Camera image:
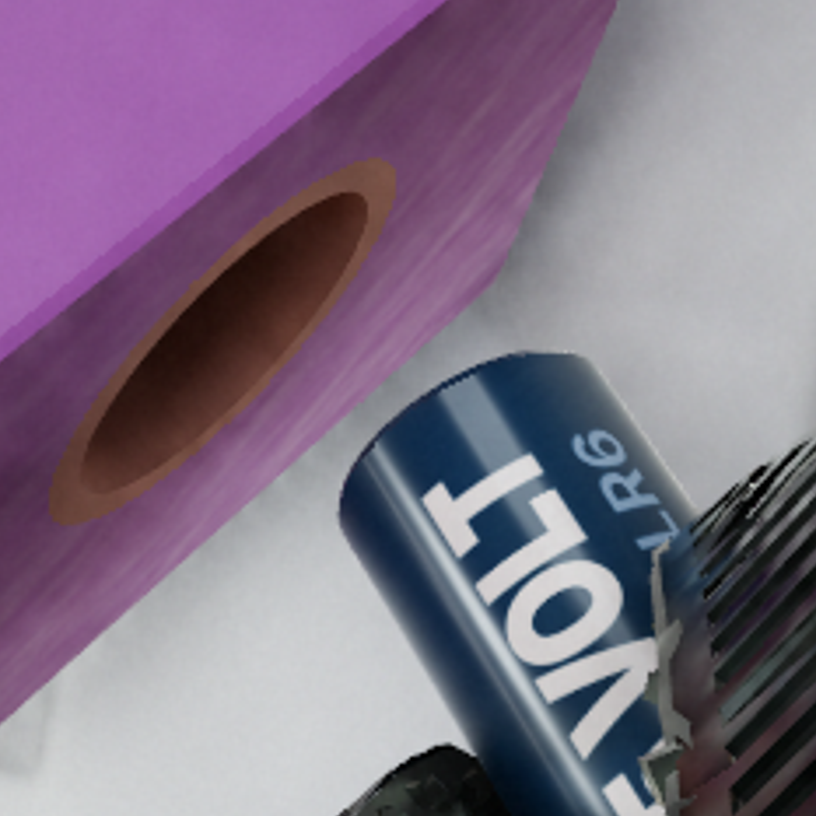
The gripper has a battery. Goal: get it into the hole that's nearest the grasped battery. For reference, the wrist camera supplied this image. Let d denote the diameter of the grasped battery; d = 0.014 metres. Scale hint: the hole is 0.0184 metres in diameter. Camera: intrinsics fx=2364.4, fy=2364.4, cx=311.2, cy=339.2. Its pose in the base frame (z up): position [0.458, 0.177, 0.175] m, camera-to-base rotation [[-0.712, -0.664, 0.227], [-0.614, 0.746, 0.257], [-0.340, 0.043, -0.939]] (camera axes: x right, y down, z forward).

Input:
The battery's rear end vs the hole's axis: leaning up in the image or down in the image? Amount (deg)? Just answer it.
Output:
Down, 13°
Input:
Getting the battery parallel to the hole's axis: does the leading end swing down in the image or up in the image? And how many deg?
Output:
Down, 13°
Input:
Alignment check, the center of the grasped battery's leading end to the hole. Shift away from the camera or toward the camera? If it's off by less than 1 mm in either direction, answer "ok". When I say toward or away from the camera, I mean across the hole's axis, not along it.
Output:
Toward
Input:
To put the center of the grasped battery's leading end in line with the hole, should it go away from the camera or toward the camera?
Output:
Toward
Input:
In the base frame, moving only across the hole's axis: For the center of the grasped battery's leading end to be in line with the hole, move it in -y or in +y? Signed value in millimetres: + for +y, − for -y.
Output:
3
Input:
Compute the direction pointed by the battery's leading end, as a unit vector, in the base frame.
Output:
[0.92, -0.14, -0.36]
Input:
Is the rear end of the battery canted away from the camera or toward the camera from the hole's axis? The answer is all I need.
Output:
Toward
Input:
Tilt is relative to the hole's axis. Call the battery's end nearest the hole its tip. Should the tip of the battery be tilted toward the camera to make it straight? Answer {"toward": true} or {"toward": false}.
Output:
{"toward": true}
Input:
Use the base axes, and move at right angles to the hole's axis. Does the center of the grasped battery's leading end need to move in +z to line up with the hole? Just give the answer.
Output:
Yes
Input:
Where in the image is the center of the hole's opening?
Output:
(227, 345)
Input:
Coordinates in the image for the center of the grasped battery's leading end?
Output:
(464, 442)
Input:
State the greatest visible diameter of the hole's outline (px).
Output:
404 px
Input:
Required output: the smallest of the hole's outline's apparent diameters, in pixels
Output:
101 px
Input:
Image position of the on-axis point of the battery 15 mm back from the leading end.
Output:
(634, 706)
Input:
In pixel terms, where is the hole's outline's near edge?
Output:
(184, 310)
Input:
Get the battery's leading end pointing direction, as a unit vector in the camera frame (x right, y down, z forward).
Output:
[-0.45, -0.73, 0.51]
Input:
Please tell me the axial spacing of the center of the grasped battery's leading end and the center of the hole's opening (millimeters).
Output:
11 mm
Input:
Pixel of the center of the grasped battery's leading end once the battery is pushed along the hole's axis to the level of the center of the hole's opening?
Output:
(301, 291)
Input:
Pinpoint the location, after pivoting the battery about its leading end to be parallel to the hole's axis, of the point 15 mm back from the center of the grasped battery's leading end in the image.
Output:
(708, 668)
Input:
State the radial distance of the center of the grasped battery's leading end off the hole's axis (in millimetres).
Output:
5 mm
